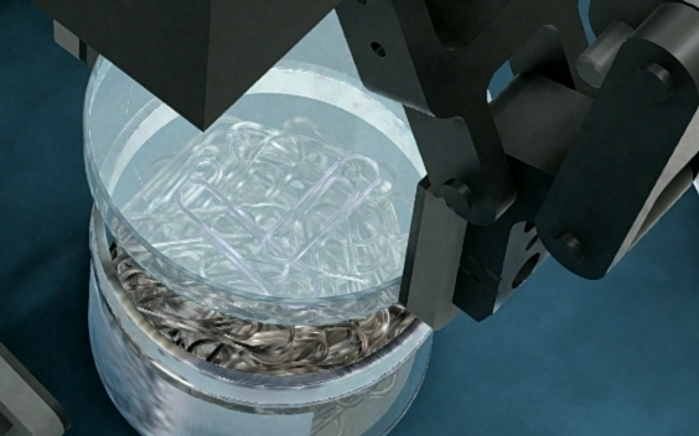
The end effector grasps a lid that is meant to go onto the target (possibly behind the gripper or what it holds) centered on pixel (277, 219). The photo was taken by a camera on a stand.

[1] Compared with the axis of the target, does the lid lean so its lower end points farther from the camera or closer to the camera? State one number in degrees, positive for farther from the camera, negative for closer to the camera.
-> -6.1
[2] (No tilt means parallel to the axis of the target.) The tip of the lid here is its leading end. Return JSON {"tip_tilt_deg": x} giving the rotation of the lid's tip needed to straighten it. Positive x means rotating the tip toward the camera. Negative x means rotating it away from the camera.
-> {"tip_tilt_deg": -6.1}
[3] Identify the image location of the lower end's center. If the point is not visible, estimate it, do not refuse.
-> [288, 150]
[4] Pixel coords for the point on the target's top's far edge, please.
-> [301, 59]
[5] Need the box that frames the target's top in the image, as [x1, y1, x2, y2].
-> [94, 58, 457, 386]
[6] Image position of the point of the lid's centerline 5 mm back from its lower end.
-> [290, 132]
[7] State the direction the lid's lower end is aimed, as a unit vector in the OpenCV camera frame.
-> [-0.12, 0.52, 0.85]
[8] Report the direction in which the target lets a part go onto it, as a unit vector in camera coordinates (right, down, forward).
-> [-0.11, 0.42, 0.90]
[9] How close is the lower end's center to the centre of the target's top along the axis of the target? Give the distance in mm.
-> 23.2 mm
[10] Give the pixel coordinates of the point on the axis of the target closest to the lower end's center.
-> [287, 150]
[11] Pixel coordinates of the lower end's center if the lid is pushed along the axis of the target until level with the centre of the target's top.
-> [277, 219]
